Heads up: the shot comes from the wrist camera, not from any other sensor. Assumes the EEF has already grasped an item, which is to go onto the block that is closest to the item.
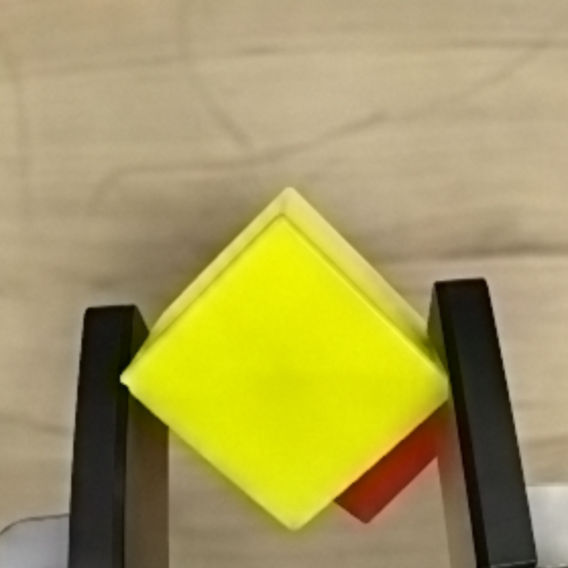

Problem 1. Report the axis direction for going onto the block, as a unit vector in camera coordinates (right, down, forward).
[-0.06, -0.26, 0.96]

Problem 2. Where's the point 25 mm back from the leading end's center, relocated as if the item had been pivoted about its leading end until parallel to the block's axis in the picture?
(290, 374)

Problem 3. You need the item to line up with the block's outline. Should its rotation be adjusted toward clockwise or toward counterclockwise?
It should be adjusted toward counterclockwise.

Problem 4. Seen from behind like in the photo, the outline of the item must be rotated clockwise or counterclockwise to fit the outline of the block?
counterclockwise

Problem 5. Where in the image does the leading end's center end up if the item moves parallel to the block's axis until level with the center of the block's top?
(293, 308)

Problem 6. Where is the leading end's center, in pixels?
(293, 317)

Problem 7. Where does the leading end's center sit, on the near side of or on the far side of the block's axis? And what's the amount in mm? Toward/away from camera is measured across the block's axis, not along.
Near side, 21 mm

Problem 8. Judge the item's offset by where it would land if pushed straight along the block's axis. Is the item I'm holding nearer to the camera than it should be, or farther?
It's nearer than it should be.

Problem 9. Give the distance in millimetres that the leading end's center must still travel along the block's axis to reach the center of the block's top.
5 mm

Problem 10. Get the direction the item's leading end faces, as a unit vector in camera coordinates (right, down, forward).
[-0.05, -0.26, 0.96]

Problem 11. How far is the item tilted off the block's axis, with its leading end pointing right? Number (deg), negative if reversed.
0.6

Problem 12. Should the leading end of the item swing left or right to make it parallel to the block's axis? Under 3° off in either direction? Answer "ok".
ok

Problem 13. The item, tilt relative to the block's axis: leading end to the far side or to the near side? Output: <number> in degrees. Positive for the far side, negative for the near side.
-0.1

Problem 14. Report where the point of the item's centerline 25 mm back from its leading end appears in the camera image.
(288, 374)
